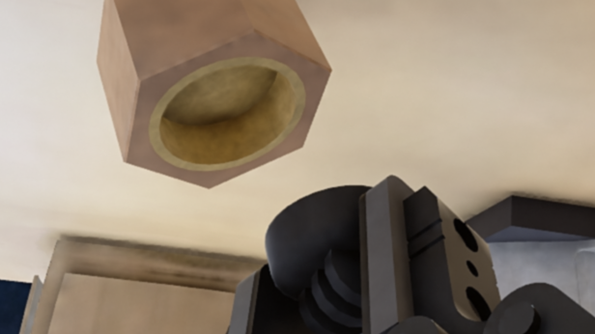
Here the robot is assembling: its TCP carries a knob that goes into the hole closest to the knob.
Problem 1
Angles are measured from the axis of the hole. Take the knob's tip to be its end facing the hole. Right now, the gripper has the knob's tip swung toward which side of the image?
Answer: Right
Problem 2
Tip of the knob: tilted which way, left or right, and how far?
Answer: 7.0° to the right
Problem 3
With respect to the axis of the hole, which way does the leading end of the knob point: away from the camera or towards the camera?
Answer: Away
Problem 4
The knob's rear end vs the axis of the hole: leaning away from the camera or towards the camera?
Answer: Towards
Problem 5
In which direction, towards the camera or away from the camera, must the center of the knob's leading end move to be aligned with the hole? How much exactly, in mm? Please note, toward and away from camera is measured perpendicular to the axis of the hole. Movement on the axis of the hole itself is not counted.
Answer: 0 mm
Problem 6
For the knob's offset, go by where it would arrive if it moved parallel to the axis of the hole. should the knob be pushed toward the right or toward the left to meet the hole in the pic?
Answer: toward the left
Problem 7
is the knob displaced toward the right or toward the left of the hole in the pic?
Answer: toward the right
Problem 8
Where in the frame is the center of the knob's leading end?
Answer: (332, 226)
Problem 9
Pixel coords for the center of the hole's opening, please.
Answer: (229, 117)
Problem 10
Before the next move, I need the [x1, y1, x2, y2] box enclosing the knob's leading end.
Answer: [263, 183, 399, 265]
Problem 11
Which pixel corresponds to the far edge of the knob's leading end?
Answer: (344, 259)
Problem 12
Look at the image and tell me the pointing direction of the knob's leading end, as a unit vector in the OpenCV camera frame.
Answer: [-0.24, -0.73, 0.64]
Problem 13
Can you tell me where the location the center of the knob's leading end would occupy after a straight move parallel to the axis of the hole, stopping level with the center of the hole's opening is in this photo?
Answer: (274, 97)
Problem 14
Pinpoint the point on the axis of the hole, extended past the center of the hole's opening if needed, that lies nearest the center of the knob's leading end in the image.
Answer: (281, 249)
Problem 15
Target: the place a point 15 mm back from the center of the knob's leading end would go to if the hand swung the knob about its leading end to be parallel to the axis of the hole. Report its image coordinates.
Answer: (361, 291)
